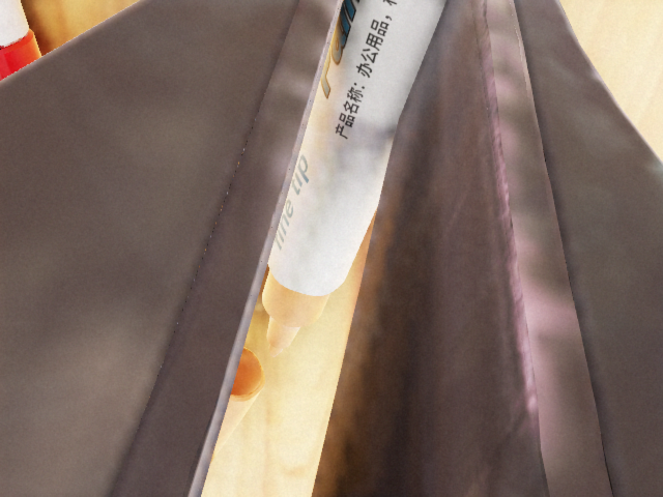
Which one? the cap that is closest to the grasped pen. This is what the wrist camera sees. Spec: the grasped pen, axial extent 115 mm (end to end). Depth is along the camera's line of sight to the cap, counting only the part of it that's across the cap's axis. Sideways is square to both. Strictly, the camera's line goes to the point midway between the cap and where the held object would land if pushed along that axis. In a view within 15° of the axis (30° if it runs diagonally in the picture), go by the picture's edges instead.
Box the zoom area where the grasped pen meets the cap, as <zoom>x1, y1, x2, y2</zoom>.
<zoom>180, 210, 390, 420</zoom>
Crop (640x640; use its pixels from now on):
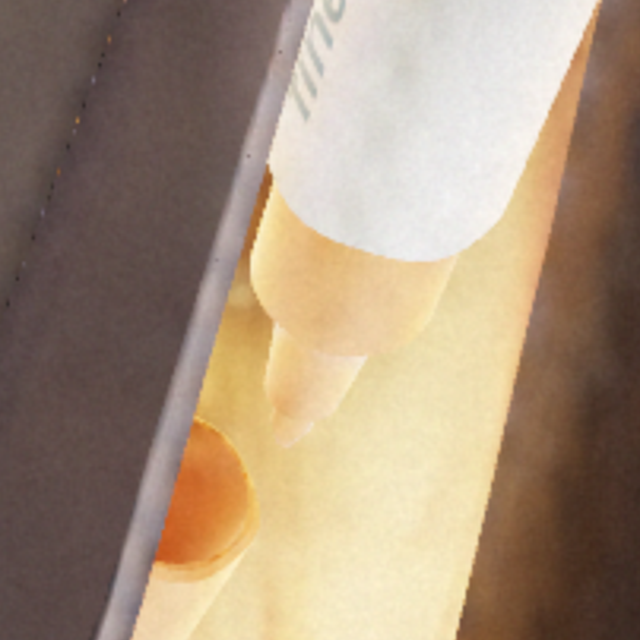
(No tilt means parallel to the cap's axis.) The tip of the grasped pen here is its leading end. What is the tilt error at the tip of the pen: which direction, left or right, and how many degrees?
Right, 8°
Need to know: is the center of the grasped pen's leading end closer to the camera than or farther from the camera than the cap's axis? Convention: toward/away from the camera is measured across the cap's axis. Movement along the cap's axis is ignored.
Farther
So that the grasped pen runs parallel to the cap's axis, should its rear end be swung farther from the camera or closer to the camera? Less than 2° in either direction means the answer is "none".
Farther
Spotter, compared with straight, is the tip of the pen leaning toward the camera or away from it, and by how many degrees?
Away from the camera, 6°
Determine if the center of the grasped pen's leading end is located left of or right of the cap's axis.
Right
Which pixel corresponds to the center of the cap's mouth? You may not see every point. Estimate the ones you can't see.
(160, 483)
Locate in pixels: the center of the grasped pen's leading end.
(284, 439)
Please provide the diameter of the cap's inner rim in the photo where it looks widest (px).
186 px
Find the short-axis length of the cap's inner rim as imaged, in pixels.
145 px
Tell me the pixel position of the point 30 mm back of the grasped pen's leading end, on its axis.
(415, 86)
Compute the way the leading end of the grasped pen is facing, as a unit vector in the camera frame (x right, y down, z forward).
[-0.27, 0.68, 0.69]
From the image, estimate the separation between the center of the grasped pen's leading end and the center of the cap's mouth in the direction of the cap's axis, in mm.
4.7 mm
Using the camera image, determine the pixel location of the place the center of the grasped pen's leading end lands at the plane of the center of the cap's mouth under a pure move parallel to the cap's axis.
(254, 485)
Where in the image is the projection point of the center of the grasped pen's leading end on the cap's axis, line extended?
(189, 436)
